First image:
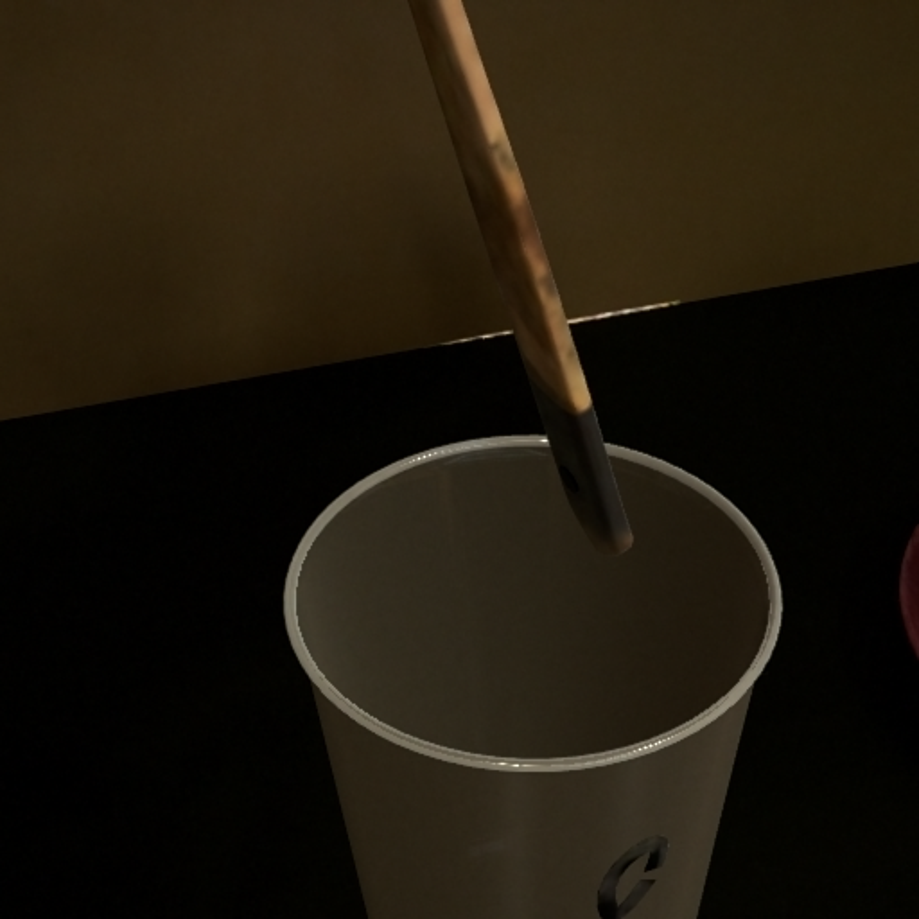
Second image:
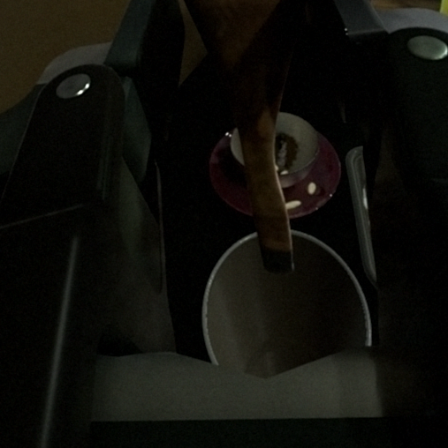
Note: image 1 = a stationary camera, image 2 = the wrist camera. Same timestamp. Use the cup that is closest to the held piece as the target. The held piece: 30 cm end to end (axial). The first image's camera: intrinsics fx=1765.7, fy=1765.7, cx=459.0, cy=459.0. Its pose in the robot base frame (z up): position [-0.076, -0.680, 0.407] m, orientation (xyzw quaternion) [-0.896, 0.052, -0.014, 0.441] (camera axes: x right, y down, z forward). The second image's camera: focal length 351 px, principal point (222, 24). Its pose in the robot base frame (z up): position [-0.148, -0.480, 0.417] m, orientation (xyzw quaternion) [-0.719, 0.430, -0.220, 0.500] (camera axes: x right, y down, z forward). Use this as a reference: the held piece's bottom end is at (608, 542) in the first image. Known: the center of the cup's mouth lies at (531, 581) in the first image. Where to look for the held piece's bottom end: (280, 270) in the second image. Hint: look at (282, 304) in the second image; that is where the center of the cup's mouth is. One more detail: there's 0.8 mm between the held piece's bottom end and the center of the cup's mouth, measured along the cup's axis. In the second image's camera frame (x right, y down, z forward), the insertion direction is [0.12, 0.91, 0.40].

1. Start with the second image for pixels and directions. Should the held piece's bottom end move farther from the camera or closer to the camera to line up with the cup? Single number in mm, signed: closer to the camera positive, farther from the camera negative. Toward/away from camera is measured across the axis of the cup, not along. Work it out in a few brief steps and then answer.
The second image: bottom at (280, 270), cup at (282, 304)
The first image: bottom at (608, 542), cup at (531, 581)
Let g be the gap along the axis, d the offset away from the second image's camera, and s the offset to the right in the second image
s ≈ 0.4 mm
In the second image it looks 17.4 mm out along the axis: 0.46 g + 0.89 d = 17.4
In the first image it looks 8.0 mm out along the axis: 0.75 g + 0.4 d - 0.53 s = 8.0
Solving: g = 0.7 mm, d = 19.2 mm
Answer: 19.2
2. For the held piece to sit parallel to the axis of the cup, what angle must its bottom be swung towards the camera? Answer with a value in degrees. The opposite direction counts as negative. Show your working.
If it were straight, the held piece would be seen about 31° from end-on
It's seen about 15° from end-on
Its top leans 31 - 15 = 16° closer to the camera, so its bottom points farther from the camera
Answer: 16
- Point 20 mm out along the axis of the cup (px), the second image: (281, 284)
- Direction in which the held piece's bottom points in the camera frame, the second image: [0.14, 0.76, 0.63]
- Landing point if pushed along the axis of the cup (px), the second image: (280, 271)
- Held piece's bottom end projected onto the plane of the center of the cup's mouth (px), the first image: (608, 545)
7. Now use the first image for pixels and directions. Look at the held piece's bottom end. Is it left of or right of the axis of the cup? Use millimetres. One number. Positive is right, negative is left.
15.2
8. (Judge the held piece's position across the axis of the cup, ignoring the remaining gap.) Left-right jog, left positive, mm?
15.2 mm
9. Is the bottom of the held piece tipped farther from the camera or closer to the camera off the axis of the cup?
Farther
